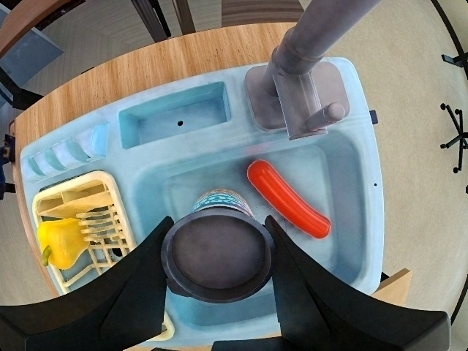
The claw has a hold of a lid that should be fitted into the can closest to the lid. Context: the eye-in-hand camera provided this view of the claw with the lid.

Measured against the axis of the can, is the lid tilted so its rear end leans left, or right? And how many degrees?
0.0°
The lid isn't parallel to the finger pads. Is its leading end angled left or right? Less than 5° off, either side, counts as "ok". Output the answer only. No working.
ok
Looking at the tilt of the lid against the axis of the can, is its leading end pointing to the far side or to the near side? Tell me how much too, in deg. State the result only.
6.8° to the near side
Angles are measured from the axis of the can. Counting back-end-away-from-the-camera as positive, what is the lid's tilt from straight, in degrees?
6.8 degrees
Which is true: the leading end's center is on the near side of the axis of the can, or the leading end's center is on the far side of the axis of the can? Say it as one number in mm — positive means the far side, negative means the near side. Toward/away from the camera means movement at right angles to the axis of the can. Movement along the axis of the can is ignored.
-3.3
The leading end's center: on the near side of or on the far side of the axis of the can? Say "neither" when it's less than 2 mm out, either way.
near side
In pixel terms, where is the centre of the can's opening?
(220, 247)
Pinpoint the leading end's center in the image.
(218, 253)
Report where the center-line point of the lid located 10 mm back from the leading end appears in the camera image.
(218, 262)
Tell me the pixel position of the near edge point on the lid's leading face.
(220, 208)
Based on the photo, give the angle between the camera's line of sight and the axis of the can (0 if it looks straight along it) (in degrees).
23.9
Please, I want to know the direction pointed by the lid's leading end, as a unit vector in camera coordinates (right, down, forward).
[-0.04, -0.18, 0.98]
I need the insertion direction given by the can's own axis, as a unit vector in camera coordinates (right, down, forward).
[-0.05, -0.06, 1.00]
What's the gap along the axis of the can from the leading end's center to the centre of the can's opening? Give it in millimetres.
16.1 mm
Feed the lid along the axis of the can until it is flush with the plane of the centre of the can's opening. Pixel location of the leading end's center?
(219, 243)
